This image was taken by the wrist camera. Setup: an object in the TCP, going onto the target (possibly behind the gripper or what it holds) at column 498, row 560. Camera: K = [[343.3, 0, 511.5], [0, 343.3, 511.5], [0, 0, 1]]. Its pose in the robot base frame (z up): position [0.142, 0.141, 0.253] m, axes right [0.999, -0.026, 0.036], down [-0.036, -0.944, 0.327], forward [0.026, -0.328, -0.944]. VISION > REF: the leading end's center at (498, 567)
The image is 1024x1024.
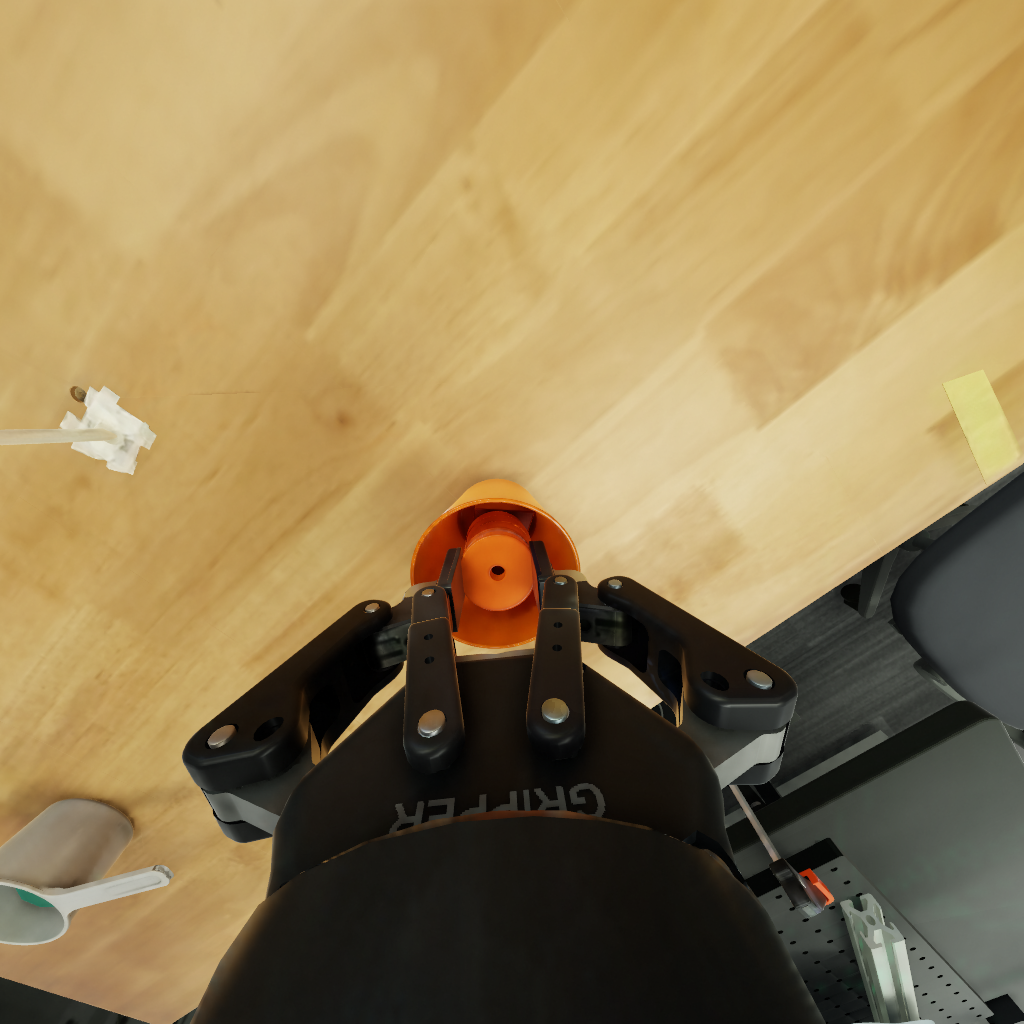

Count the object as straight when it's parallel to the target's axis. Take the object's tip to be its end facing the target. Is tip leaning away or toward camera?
away

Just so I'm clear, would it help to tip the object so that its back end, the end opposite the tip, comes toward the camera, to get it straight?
No

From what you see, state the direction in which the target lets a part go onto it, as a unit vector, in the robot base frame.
[0.00, 0.00, -1.00]

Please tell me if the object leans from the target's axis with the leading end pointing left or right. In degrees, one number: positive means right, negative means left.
+1

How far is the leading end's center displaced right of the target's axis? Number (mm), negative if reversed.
0

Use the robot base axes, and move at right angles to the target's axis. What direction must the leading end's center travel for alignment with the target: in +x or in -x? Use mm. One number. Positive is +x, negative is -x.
0

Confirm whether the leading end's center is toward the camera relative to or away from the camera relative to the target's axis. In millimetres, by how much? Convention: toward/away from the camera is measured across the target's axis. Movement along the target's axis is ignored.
0 mm

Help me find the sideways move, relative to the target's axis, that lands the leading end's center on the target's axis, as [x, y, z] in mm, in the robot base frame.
[0.1, -0.1, 0.0]
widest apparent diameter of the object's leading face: 74 px
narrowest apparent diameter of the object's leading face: 72 px
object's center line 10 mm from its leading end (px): (498, 573)
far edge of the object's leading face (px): (498, 603)
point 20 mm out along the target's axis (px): (498, 580)
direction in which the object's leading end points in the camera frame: [-0.03, -0.10, 0.99]
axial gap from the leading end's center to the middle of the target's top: 7 mm
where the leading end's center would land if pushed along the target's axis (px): (498, 560)
